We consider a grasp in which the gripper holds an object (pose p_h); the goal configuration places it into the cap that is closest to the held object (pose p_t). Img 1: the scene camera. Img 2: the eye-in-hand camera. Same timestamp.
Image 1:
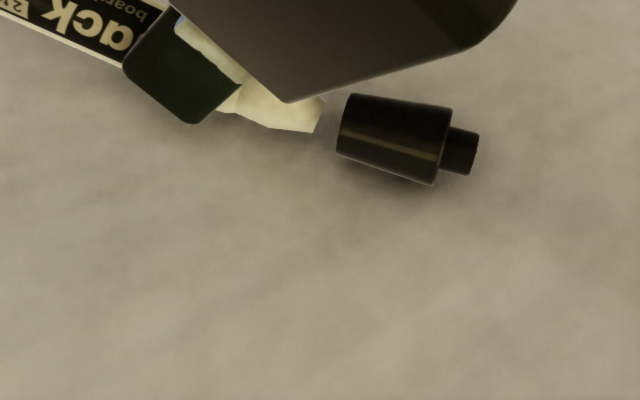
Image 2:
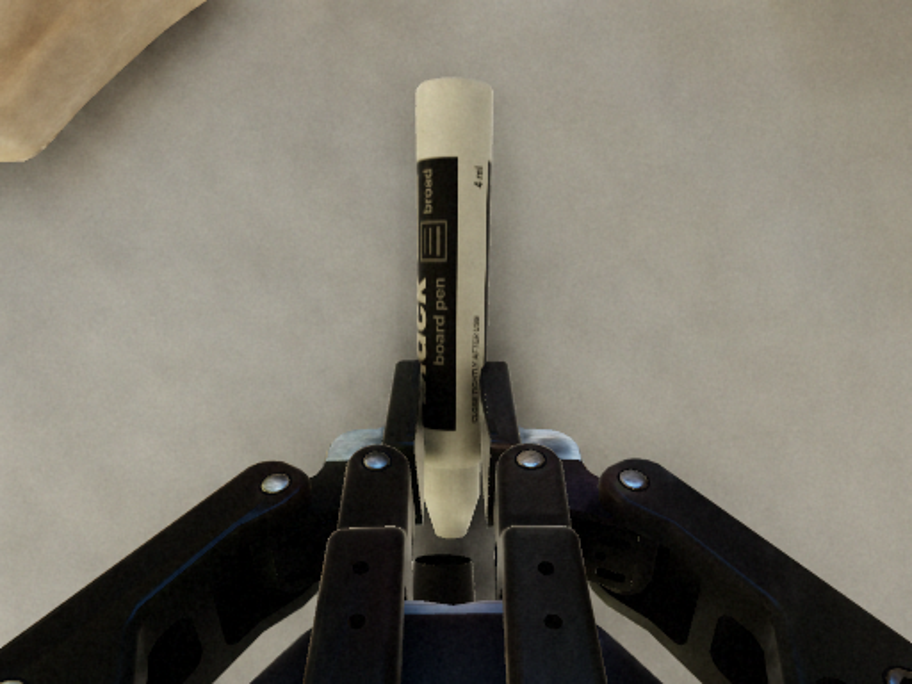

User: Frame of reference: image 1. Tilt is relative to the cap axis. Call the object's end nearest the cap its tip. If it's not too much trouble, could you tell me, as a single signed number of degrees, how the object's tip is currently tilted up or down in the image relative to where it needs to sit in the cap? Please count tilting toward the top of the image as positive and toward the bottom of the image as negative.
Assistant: -11°

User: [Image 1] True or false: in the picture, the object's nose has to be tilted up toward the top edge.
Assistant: True

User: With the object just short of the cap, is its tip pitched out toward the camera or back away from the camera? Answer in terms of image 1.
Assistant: Back away from the camera

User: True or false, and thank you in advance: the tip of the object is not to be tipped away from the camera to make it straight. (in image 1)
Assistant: True

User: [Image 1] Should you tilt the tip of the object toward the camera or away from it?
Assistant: toward

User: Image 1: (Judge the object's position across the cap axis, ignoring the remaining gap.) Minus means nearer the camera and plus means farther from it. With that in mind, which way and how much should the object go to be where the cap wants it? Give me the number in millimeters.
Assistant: -2.5 mm
